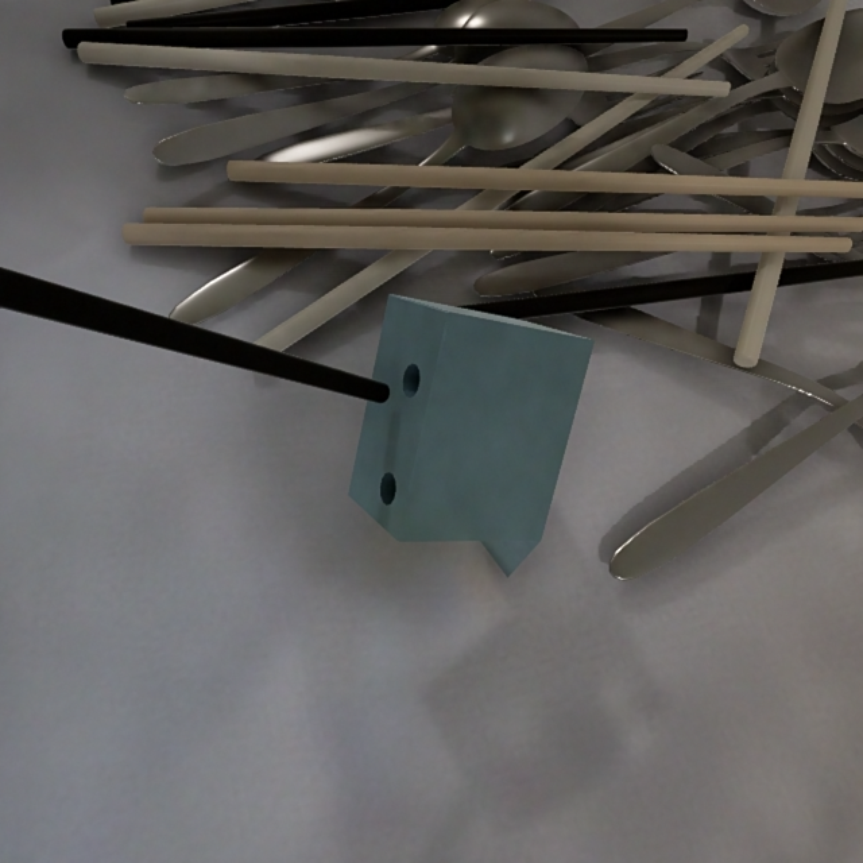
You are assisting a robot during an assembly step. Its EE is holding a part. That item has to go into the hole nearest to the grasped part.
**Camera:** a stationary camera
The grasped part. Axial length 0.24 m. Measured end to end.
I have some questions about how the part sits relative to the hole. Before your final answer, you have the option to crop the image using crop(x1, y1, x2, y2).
crop(270, 310, 460, 500)
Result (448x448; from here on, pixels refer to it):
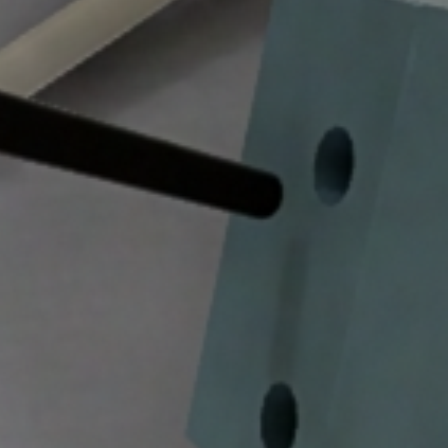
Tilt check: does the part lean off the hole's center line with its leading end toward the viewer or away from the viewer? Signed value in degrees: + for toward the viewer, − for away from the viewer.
-9
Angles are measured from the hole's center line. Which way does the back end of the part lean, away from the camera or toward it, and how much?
Toward the camera, 9 degrees.
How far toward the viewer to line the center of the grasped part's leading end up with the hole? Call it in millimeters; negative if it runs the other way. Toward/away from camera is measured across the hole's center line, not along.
+5.0
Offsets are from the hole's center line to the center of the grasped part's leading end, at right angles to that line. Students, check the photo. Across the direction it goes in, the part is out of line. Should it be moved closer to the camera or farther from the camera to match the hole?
Closer
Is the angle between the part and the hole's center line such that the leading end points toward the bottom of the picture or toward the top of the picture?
down
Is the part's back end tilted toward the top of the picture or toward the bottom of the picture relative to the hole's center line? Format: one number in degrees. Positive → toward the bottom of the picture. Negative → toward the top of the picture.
-7
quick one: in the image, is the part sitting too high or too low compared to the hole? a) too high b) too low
b
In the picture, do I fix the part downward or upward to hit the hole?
Fix it upward in the picture.
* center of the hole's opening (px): (333, 166)
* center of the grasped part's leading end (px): (272, 197)
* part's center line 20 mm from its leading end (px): (87, 146)
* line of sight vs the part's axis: 53°
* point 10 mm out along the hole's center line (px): (234, 153)
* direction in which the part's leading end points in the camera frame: [0.73, 0.18, 0.66]
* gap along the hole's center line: 3.1 mm
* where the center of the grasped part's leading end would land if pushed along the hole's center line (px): (301, 201)
